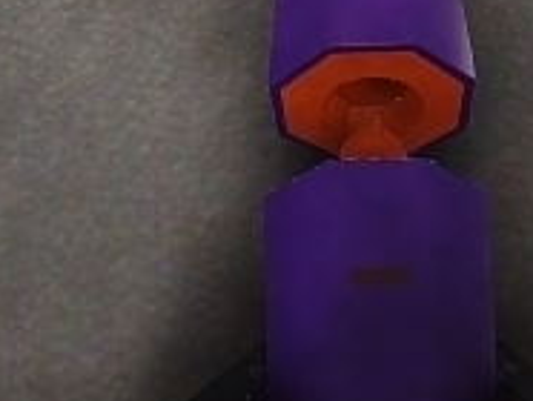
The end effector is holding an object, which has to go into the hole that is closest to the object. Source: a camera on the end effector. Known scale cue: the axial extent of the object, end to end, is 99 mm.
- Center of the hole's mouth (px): (372, 107)

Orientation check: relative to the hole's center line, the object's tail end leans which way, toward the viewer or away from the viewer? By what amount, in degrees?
0°
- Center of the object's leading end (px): (371, 134)
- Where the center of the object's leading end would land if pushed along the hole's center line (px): (370, 113)
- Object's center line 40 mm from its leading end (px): (380, 363)
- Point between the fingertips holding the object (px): (378, 369)
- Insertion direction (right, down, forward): [-0.02, -0.91, 0.41]

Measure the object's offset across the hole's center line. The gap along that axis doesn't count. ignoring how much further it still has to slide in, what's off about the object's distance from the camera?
it's too far

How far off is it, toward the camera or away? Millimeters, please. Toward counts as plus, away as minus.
-1.6 mm
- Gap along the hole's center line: 4.4 mm
